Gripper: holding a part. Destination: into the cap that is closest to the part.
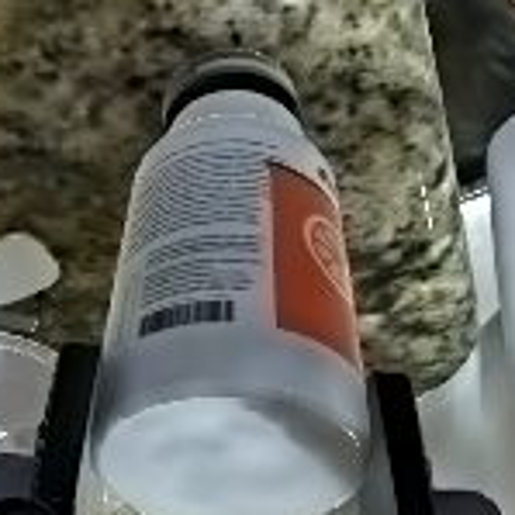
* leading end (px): (236, 147)
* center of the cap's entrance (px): (233, 131)
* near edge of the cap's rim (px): (225, 75)
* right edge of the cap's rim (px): (298, 121)
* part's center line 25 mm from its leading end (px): (234, 205)
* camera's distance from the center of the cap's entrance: 24.4 cm
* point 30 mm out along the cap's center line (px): (243, 196)
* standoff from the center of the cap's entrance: 13 mm
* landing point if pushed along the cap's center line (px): (232, 121)

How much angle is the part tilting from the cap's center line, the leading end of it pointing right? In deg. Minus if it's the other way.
+6

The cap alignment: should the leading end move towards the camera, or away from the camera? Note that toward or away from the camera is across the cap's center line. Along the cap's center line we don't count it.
away
